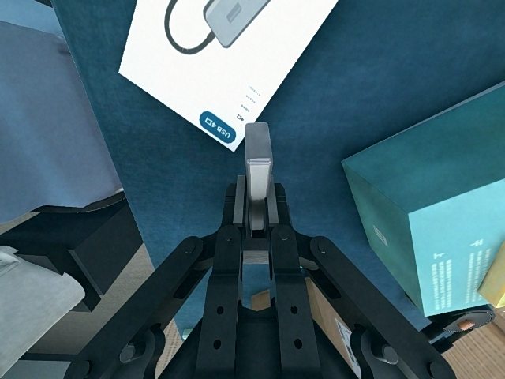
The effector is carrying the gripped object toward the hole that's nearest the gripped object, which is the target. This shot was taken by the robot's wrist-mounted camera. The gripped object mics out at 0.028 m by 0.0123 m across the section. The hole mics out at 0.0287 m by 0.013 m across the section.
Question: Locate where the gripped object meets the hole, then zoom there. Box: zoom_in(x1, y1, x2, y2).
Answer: zoom_in(170, 70, 340, 240)
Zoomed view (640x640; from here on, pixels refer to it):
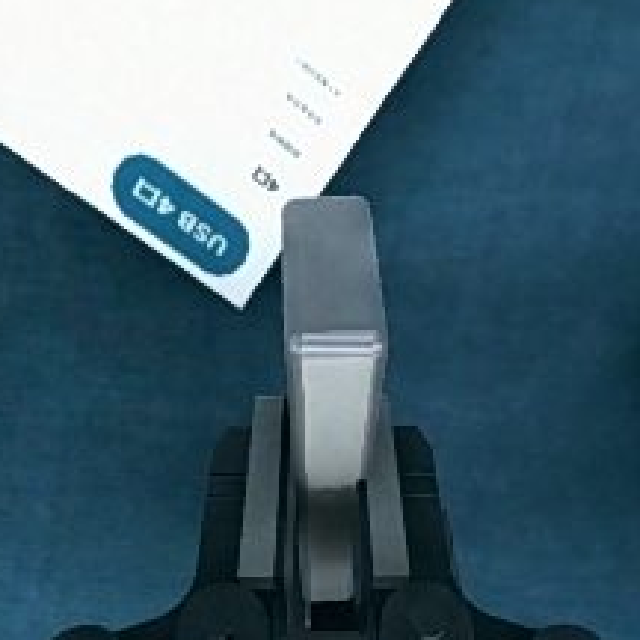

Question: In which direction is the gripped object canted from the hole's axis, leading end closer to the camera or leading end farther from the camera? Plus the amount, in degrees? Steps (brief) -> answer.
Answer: If it were straight, the gripped object would be seen about 33° from end-on
It's seen about 22° from end-on
Its rear end leans 33 - 22 = 11° closer to the camera, so its leading end points farther from the camera
Answer: farther, 11 degrees

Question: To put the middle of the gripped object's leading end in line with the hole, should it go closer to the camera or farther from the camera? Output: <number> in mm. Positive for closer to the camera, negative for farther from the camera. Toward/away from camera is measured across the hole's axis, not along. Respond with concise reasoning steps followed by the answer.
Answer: Leading end at (325, 549), hole at (332, 578)
Gap along the axis ≈ 3.3 mm
Pushed straight in, it lands at (325, 556)
Its miss has a component of 21.3 px farther from the camera
Scale that way ≈ 3.41 px/mm
Offset = 21.3 / 3.41 = 6.2 mm
Answer: 6.2

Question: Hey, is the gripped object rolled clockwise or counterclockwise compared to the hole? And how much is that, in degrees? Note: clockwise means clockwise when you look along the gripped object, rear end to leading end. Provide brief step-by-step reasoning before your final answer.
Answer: Across its leading end, its midline runs from (301, 550) to (348, 548)
Matched to the hole, that would run from (301, 550) to (348, 549)
So it's rolled about 2° counterclockwise
Answer: counterclockwise, 2 degrees
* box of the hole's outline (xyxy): [306, 530, 361, 632]
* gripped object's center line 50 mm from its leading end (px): (327, 446)
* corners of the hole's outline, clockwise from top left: (307, 531), (355, 530), (361, 631), (306, 632)
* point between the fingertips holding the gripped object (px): (321, 456)
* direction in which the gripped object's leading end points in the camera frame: [0.01, 0.52, 0.85]
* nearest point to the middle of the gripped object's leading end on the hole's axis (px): (332, 571)
